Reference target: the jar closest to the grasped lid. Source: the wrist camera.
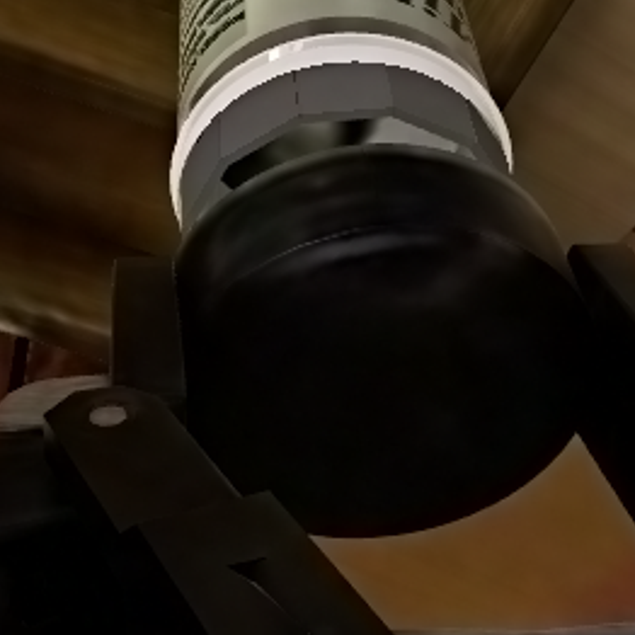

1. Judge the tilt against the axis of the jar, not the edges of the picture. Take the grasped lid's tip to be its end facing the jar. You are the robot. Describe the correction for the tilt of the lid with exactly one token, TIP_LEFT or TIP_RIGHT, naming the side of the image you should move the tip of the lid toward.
TIP_RIGHT
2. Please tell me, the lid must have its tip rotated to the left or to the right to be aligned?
To the right.
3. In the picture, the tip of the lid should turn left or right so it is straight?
right
